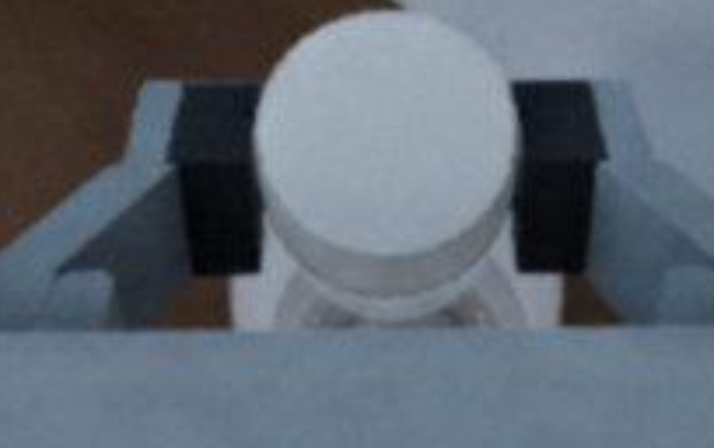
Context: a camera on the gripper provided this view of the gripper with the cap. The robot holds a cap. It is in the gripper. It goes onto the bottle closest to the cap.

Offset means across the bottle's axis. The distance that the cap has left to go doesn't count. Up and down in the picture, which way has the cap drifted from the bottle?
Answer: Down
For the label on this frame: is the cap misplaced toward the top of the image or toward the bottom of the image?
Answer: Bottom
